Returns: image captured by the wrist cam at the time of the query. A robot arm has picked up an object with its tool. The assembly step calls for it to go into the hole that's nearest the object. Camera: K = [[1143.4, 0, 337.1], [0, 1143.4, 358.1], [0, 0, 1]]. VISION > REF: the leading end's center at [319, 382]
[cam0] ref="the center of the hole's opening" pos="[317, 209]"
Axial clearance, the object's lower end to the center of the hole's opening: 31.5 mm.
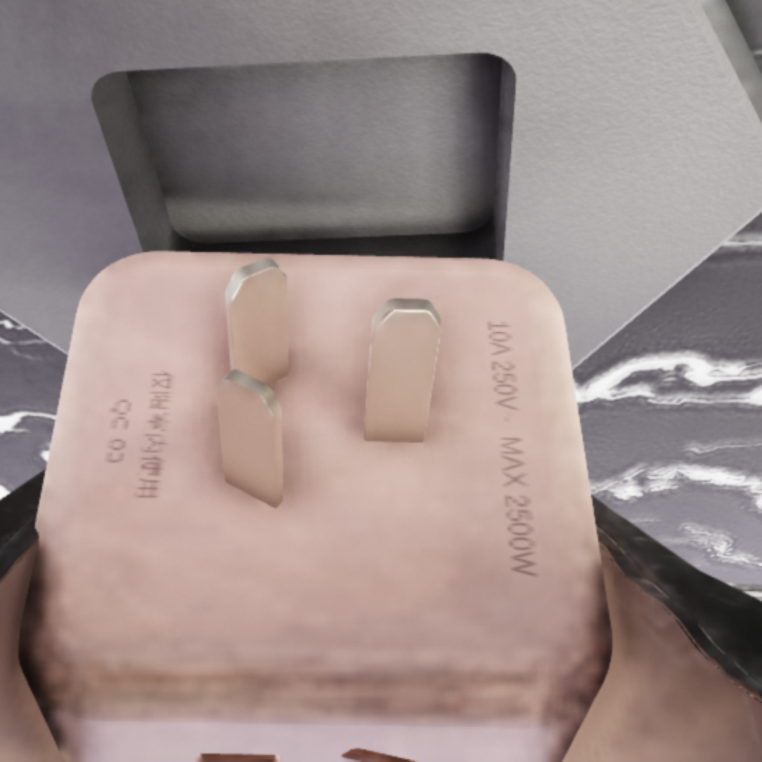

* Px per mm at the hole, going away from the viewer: 4.3

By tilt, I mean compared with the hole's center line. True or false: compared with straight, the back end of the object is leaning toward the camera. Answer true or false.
true

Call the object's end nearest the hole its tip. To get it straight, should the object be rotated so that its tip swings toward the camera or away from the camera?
Toward the camera
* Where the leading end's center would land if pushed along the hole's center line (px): [323, 211]
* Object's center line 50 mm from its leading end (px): [312, 736]
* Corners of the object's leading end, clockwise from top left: [120, 241], [524, 250], [471, 489], [162, 483]
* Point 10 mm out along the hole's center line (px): [316, 259]

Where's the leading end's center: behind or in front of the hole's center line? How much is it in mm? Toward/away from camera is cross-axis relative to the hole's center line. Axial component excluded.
Behind, 0.5 mm

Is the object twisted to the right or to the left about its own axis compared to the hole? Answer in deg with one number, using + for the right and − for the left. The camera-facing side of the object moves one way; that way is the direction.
6

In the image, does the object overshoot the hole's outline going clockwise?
Yes.
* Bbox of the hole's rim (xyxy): [82, 50, 518, 326]
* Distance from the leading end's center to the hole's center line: 1.1 mm
